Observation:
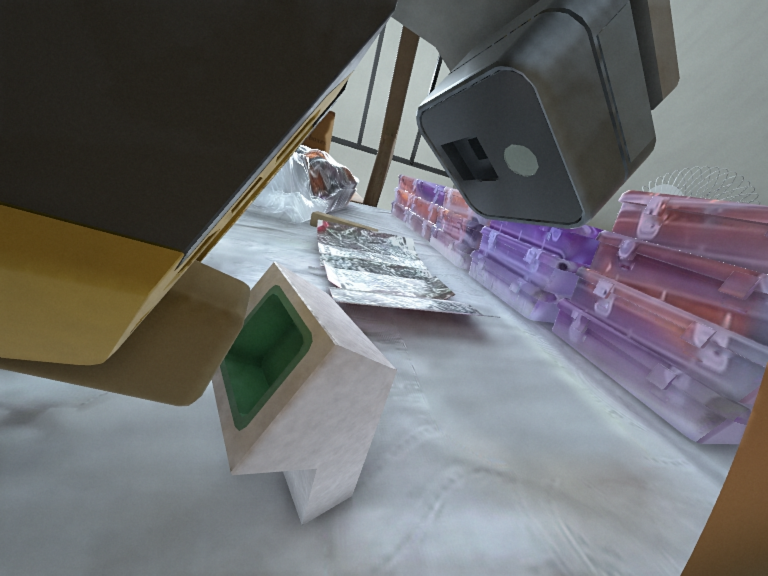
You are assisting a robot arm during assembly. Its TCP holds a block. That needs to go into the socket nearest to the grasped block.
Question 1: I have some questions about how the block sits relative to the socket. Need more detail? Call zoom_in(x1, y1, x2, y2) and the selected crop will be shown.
zoom_in(100, 230, 390, 520)
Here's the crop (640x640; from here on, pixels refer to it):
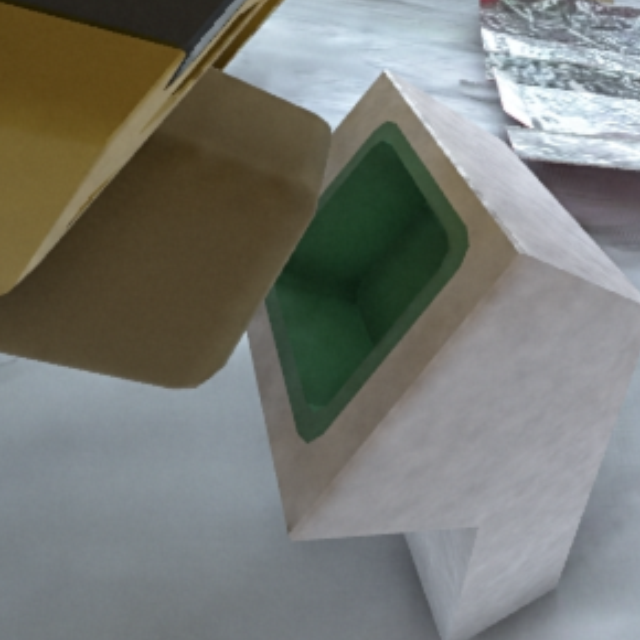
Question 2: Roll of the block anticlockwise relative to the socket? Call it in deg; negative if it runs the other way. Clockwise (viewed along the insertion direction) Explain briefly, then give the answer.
Across its leading end, its midline runs from [235, 323] to [333, 157]
Matched to the socket, that would run from [235, 324] to [333, 157]
So it's rolled about 0°
Final answer: 0
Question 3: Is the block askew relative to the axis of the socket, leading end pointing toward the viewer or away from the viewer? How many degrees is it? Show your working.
If it were straight, the block would be seen about 63° from end-on
It's seen about 84° from end-on
Its back end leans 84 - 63 = 21° away from the viewer, so its leading end points toward the viewer
Final answer: toward, 21 degrees
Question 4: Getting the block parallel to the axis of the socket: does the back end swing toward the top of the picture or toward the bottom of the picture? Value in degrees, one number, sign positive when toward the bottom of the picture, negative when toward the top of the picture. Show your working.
Leading end at [283, 242]
10 mm back along its center line: [186, 209]
If it were straight, that would be at [191, 213]
The difference has a component of 2.7 px toward the top of the picture
At about 10.41 px/mm, that's 2.7 / 10.41 = 0.3 mm
Its back end leans asin(0.3 / 10) = 2° that way, so its leading end points toward the bottom of the picture
Final answer: +2
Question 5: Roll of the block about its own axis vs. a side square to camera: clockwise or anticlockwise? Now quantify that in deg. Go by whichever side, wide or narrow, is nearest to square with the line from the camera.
clockwise, 29 degrees
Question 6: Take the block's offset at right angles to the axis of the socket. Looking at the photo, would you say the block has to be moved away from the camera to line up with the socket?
Yes
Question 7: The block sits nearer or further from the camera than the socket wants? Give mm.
Nearer, 3.7 mm.
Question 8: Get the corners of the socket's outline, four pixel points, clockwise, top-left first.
[383, 132], [456, 247], [312, 423], [270, 270]
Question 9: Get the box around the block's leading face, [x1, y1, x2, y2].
[208, 123, 340, 400]
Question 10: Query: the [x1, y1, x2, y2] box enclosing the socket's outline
[270, 132, 456, 423]
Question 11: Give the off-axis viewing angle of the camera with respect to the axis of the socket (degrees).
58 degrees
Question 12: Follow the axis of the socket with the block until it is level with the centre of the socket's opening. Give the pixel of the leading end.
[366, 267]
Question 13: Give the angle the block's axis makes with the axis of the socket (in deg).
21 degrees
